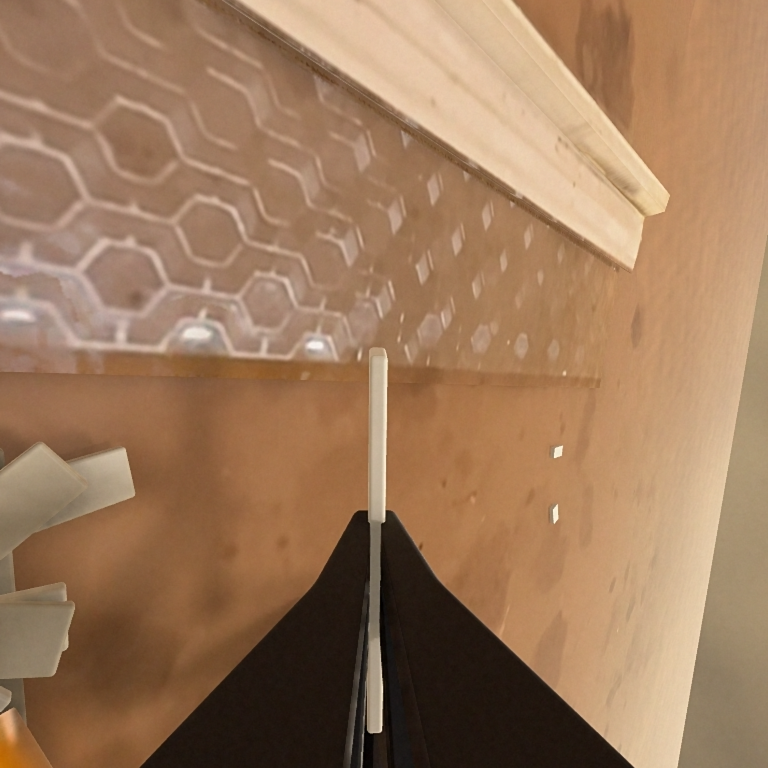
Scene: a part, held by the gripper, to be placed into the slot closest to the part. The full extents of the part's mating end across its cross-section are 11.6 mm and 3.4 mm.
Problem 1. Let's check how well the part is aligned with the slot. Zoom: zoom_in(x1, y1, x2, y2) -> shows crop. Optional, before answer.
zoom_in(270, 518, 520, 768)
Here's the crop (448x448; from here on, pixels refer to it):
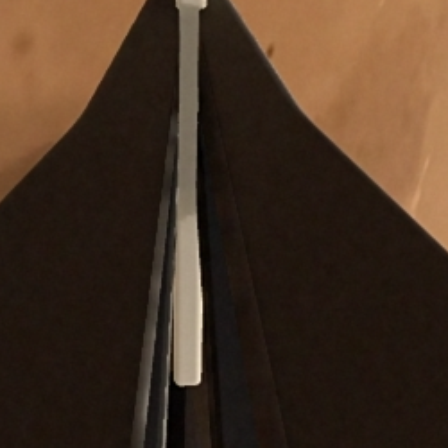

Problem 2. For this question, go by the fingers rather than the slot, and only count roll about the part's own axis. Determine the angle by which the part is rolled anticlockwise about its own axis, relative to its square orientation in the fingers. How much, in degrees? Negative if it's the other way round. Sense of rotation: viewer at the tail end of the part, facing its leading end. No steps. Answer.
0

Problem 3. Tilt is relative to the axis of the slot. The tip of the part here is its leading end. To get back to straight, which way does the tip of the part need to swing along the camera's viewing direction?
Toward the camera

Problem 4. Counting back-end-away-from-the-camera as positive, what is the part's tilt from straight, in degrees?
-3 degrees

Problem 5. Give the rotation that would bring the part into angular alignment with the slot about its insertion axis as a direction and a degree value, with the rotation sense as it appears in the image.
anticlockwise 10 deg

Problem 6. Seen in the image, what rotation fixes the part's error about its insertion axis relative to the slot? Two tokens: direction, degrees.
anticlockwise 10

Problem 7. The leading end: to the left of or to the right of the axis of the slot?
right

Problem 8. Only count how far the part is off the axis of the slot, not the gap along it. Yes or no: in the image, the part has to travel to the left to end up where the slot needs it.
Yes

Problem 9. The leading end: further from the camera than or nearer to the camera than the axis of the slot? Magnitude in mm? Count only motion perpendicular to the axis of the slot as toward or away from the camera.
3 mm further

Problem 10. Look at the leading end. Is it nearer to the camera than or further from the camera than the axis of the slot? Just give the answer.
further

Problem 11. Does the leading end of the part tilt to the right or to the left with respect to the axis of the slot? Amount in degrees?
0°

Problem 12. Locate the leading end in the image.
(186,348)

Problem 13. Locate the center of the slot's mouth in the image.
(173,417)

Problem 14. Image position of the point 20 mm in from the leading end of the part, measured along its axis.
(188,217)

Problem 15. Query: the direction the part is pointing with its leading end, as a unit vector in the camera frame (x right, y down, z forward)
[-0.01, 0.98, 0.22]

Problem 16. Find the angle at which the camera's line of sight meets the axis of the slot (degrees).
43

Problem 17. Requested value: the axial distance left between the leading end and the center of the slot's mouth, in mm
8

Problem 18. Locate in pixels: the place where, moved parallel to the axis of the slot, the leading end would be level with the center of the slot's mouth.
(185,398)

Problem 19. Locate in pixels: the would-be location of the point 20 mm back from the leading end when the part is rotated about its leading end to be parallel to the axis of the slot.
(189,212)
